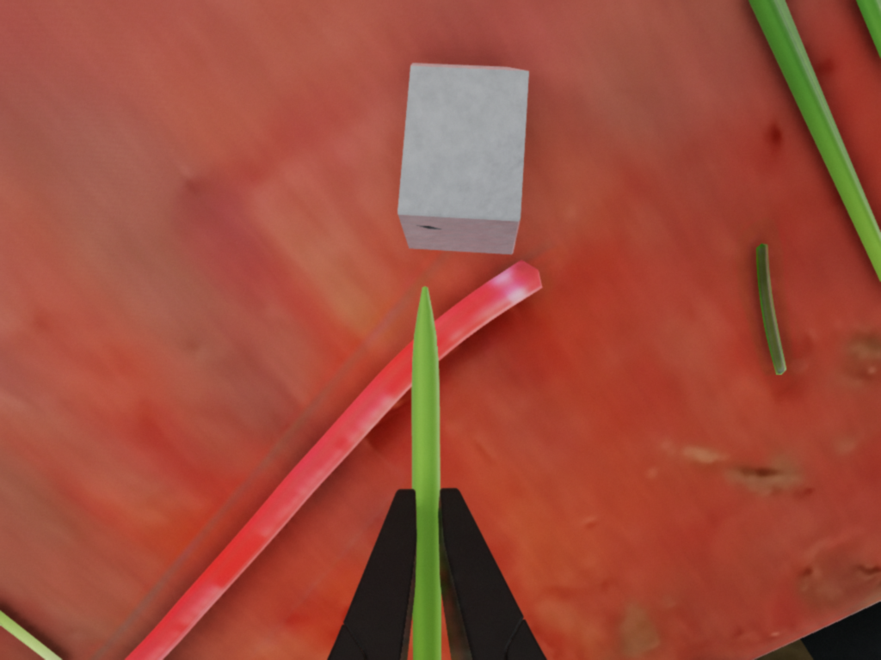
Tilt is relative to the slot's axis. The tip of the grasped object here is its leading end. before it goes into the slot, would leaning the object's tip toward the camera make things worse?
no

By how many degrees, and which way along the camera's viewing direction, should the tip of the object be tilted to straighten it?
2.4° toward the camera

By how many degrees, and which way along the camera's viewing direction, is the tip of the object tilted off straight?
2.4° away from the camera

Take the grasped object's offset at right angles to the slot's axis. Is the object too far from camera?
No

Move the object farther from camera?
Yes

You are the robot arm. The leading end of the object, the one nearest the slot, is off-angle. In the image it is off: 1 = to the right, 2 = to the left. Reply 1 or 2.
2

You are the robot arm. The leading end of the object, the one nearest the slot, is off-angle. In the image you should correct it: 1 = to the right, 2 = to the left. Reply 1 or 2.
1
